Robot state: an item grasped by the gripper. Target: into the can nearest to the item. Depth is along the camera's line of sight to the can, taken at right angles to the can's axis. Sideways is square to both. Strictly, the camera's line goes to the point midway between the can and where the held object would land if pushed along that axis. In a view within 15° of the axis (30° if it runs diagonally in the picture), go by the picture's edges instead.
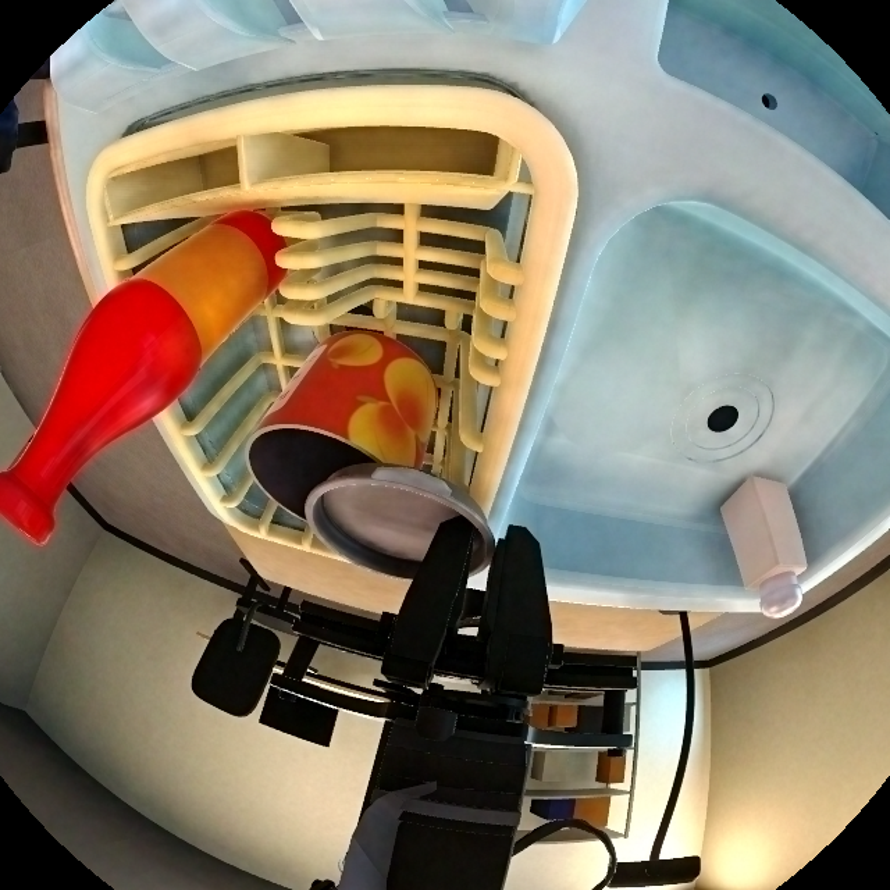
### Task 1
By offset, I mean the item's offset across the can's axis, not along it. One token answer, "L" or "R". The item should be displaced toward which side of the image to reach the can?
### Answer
L
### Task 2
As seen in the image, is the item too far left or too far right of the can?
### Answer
Too far right
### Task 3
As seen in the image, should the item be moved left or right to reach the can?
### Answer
Left
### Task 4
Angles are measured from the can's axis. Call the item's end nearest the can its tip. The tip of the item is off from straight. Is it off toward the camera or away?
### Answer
away
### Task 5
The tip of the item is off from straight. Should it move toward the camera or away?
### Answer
toward
